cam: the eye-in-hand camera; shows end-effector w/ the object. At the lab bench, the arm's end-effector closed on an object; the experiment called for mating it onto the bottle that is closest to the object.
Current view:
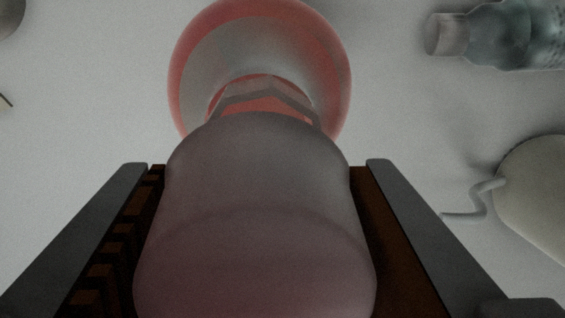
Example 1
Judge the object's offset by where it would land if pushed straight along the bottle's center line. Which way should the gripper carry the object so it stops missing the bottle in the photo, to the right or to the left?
It should carry it to the right.

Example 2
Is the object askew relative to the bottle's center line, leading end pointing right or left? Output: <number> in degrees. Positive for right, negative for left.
1

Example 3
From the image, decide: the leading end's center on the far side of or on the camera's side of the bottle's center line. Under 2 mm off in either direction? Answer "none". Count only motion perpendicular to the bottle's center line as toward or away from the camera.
far side

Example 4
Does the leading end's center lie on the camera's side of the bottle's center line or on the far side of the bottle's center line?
far side

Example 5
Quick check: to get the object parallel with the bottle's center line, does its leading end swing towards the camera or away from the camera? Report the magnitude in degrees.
away, 12°

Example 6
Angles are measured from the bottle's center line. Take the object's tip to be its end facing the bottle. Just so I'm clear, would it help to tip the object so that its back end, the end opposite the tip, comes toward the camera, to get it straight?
Yes
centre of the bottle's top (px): [262, 153]
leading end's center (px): [258, 199]
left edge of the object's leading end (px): [161, 201]
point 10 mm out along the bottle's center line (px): [263, 171]
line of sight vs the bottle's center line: 17°
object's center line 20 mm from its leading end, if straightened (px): [259, 263]
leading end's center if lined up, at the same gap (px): [263, 170]
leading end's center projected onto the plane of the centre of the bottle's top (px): [257, 179]
